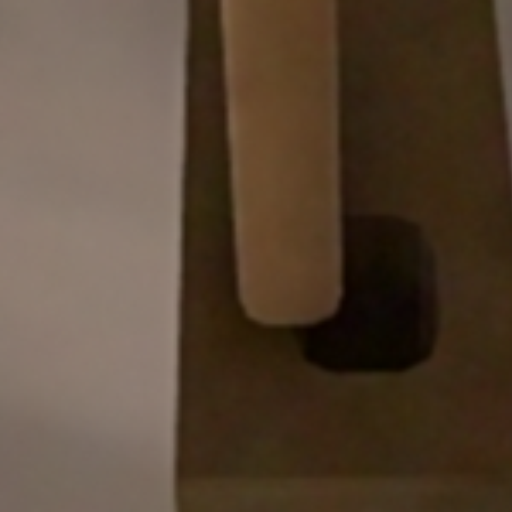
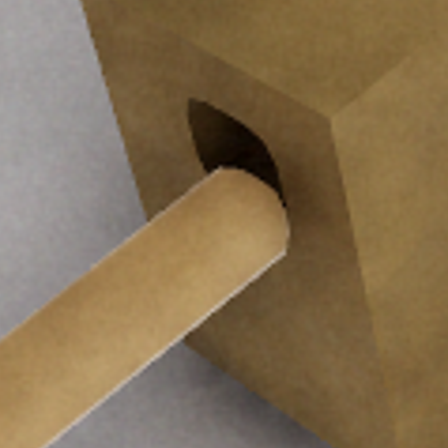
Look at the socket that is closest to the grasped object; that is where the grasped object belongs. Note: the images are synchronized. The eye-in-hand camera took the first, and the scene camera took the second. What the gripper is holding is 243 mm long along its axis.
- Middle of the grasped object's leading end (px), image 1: (290, 276)
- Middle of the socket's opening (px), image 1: (364, 291)
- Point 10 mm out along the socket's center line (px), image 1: (363, 207)
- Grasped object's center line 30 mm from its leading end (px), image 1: (279, 8)
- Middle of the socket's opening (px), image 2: (235, 161)
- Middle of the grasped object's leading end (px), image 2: (261, 203)
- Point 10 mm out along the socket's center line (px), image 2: (141, 236)
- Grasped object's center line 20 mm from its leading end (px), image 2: (63, 360)
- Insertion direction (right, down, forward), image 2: [0.74, -0.59, 0.33]
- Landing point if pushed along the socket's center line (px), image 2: (281, 187)
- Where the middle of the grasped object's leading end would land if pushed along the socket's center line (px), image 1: (290, 294)
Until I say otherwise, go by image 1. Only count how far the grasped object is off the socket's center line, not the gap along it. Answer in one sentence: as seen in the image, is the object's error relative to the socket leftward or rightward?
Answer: Its error is leftward.
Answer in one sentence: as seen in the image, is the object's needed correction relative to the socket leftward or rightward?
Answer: Its needed correction is rightward.
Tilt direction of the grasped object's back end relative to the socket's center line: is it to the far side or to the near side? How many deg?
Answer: Near side, 1°
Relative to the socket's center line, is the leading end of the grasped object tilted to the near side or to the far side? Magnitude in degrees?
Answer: Far side, 1°
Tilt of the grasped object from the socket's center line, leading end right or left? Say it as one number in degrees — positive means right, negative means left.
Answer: 0
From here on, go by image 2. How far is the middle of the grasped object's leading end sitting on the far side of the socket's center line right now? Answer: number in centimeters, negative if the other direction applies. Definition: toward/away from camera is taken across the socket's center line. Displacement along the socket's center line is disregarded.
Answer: -0.35
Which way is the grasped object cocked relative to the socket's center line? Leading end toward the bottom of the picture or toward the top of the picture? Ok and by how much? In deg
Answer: 0°
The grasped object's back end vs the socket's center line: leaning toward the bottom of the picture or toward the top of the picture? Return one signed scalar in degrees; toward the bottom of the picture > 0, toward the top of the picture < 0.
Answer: 0
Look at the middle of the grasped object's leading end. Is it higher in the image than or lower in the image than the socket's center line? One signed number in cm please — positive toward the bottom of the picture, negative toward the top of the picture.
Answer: 0.37
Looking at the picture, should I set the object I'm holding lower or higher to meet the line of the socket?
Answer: higher
